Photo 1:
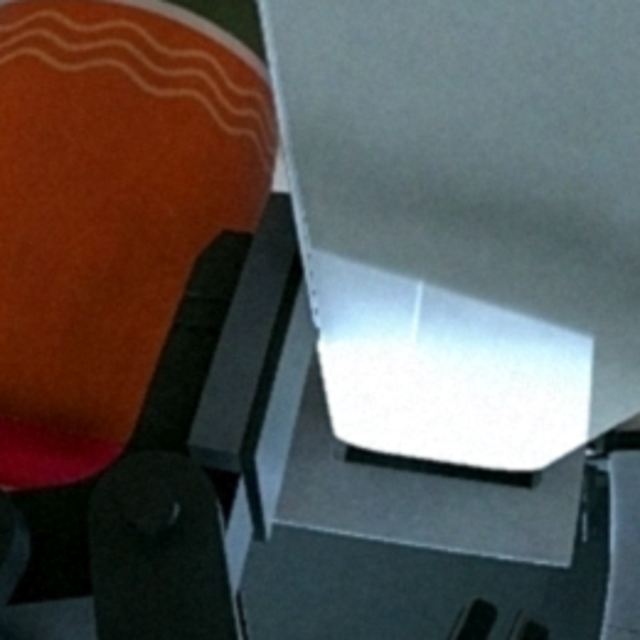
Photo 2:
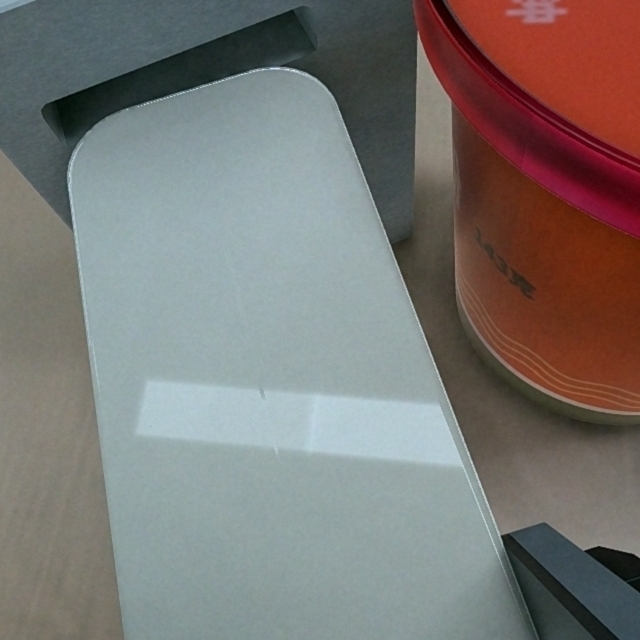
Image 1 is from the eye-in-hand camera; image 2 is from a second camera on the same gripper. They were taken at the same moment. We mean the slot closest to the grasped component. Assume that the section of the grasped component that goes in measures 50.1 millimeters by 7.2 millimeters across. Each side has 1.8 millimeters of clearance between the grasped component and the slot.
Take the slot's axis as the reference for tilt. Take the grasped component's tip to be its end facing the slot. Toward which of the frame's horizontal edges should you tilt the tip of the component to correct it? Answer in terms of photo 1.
Toward the top edge
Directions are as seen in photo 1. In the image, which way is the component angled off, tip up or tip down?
Tip down
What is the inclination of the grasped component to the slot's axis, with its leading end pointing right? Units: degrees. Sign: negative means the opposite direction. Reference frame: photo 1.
-7
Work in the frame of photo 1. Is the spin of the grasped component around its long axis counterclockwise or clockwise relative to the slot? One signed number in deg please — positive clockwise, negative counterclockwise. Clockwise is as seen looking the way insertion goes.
-1
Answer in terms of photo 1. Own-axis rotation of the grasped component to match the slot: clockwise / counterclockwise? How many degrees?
1° clockwise
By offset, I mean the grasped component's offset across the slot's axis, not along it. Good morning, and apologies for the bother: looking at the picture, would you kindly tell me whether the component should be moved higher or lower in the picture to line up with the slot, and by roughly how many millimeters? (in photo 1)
Lower, by 1.6 mm
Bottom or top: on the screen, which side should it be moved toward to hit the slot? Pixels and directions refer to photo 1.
bottom
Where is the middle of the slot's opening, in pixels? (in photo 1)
(436, 453)
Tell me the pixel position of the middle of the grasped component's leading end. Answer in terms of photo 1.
(438, 445)
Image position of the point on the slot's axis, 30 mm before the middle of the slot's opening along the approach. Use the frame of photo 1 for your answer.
(433, 438)
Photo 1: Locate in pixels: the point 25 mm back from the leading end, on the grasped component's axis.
(449, 427)
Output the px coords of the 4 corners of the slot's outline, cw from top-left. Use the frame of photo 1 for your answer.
(335, 417), (545, 447), (539, 490), (328, 459)
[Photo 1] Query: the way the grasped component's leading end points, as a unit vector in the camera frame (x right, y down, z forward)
[-0.05, 0.22, 0.97]
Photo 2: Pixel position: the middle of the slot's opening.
(185, 77)
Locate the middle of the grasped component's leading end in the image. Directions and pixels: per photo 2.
(192, 99)
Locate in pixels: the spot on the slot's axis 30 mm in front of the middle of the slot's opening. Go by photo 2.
(232, 191)
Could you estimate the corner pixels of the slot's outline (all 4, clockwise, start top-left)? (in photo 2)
(35, 107), (311, 2), (318, 50), (65, 148)
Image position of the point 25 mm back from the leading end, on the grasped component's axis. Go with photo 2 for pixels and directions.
(218, 204)
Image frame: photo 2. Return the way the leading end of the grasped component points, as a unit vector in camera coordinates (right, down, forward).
[-0.27, -0.88, 0.40]
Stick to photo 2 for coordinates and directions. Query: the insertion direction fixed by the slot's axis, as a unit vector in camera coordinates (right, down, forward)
[-0.37, -0.82, 0.44]
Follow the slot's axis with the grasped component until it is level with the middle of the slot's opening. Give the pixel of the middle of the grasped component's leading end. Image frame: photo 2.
(186, 85)
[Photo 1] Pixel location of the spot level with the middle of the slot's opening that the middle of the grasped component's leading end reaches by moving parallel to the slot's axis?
(438, 447)
